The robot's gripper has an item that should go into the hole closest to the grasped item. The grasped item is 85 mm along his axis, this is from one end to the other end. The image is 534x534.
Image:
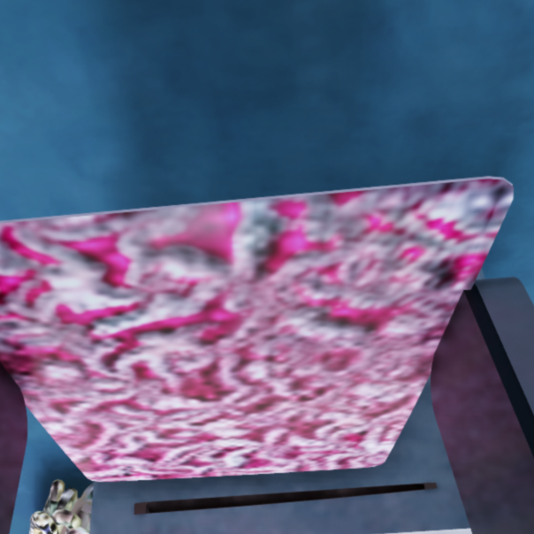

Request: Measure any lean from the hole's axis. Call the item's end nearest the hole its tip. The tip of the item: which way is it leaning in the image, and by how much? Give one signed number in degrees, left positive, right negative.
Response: 1.5°

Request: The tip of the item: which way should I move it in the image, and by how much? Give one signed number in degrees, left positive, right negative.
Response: -1.5°

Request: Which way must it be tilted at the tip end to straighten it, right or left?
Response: right

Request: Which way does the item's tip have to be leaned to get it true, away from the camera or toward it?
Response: Toward

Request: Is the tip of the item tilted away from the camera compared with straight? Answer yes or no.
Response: yes

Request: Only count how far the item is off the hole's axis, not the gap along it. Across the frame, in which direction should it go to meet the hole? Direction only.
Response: right

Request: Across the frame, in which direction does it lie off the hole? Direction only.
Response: left

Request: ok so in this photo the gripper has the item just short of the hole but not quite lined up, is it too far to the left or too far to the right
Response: too far to the left
